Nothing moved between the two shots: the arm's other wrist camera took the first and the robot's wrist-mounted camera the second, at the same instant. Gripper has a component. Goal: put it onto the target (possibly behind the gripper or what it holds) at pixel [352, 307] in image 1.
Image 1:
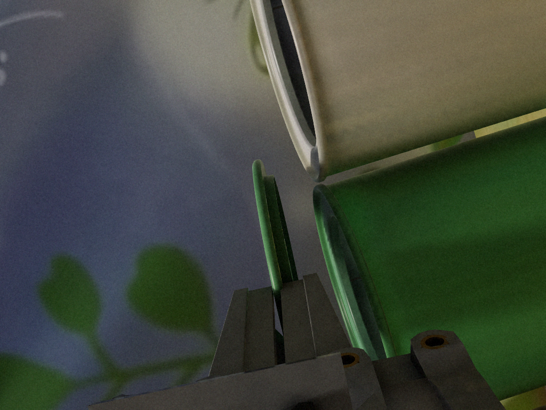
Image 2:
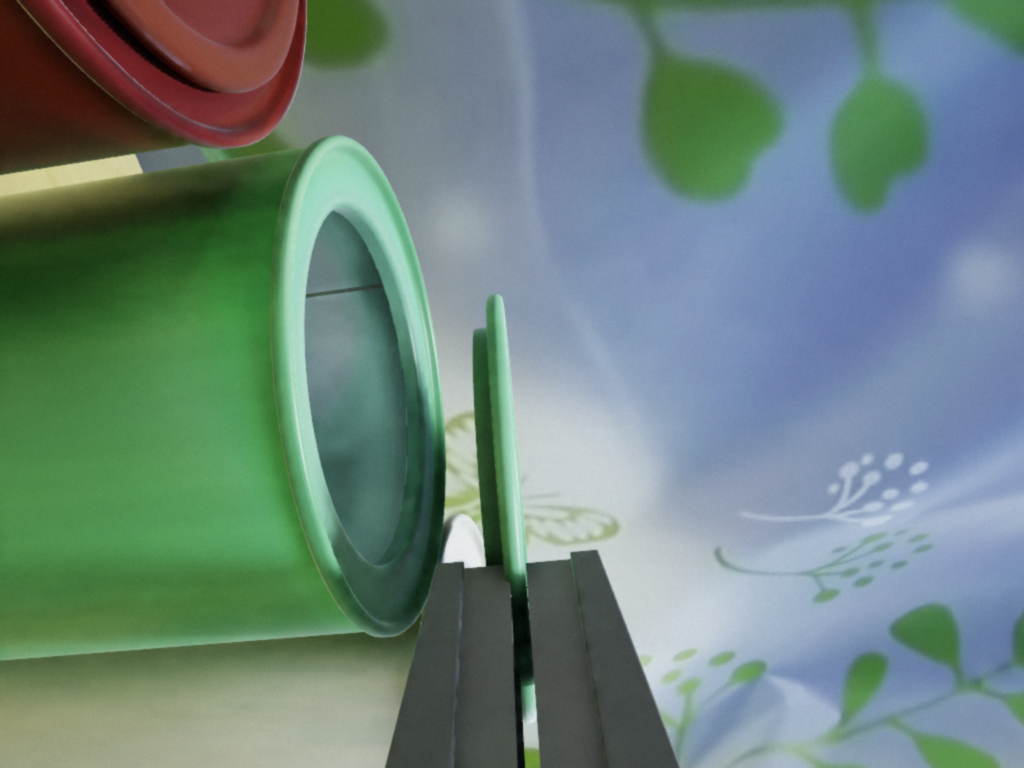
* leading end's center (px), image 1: (294, 270)
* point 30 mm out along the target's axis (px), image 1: (281, 330)
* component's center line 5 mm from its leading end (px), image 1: (281, 273)
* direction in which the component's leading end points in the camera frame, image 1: [0.98, -0.21, -0.04]
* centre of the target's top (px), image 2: (389, 384)
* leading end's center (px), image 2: (490, 502)
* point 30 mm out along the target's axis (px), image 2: (527, 368)
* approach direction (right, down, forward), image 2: [-0.99, 0.11, 0.13]
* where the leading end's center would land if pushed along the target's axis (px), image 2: (405, 509)
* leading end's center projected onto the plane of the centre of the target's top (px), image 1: (341, 255)

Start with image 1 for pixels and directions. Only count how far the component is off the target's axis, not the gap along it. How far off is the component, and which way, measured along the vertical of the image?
20.4 mm toward the top

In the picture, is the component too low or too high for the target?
It's too high in the picture.

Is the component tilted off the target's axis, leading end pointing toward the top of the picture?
no

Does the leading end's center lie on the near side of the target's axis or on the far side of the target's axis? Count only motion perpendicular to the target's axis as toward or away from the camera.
near side

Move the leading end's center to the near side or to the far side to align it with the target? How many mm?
far side, 18.5 mm

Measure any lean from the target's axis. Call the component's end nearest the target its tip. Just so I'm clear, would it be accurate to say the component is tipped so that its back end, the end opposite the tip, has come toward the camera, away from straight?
No

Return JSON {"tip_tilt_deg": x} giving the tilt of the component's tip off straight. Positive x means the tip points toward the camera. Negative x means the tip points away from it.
{"tip_tilt_deg": 4}
